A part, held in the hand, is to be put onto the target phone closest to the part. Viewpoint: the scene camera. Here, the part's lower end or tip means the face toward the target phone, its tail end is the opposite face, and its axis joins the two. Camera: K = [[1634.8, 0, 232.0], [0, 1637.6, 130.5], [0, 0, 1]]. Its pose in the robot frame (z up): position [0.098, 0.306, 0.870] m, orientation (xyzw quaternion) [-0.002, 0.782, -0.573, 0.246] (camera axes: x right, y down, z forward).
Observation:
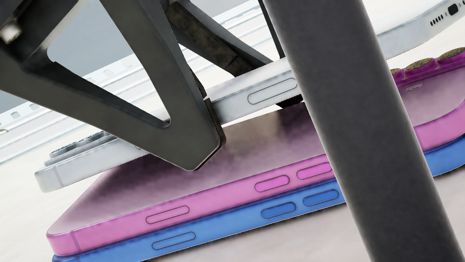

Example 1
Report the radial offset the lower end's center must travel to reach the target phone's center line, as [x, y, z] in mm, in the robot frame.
[0.5, 5.8, 0.0]
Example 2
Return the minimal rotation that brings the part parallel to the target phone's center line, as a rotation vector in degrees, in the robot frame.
[-7, -4, 0]
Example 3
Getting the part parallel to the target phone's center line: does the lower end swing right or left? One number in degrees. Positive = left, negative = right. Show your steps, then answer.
Lower end at (258, 101)
10 mm back along its center line: (245, 73)
If it were straight, that would be at (246, 73)
The difference has a component of 0.5 px left
At about 3.09 px/mm, that's 0.5 / 3.09 = 0.2 mm
Its tail end leans asin(0.2 / 10) = 1° that way, so its lower end points right
So: 1
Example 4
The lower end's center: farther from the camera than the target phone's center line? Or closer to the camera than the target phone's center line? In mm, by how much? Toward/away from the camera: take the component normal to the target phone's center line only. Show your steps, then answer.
Lower end at (258, 101), target phone at (265, 140)
Gap along the axis ≈ 11.7 mm
Pushed straight on, it lands at (271, 133)
Its miss has a component of 3.7 px farther from the camera
Scale that way ≈ 0.72 px/mm
Offset = 3.7 / 0.72 = 5.1 mm
So: 5.1 mm farther
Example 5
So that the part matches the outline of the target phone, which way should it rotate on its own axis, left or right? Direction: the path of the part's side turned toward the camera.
right
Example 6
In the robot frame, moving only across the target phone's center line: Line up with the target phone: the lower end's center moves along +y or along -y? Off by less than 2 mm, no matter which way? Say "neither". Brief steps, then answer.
Move right ≈ -2.6 mm, along [-0.93, -0.38, 0.00]
Move farther from the camera ≈ -5.2 mm, along [0.38, -0.93, 0.00]
y: -2.6 × -0.38 + -5.2 × -0.93 = 5.8 mm
So: +y
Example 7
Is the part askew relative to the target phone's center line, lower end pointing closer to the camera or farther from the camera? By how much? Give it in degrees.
8 degrees closer
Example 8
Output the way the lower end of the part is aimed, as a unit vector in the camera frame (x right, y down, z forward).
[0.40, 0.91, 0.08]
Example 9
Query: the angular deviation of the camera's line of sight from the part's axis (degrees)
86
